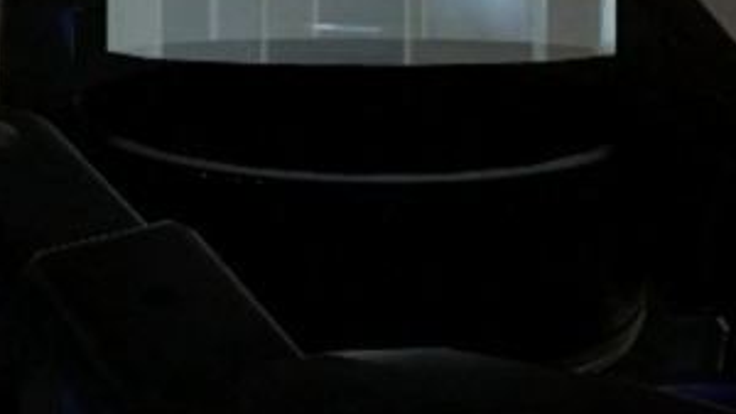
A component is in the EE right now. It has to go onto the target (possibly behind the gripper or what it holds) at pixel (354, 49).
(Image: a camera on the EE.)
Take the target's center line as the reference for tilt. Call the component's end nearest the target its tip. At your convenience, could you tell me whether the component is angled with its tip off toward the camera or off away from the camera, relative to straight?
Toward
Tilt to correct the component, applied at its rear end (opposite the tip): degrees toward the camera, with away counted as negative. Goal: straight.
7.7°
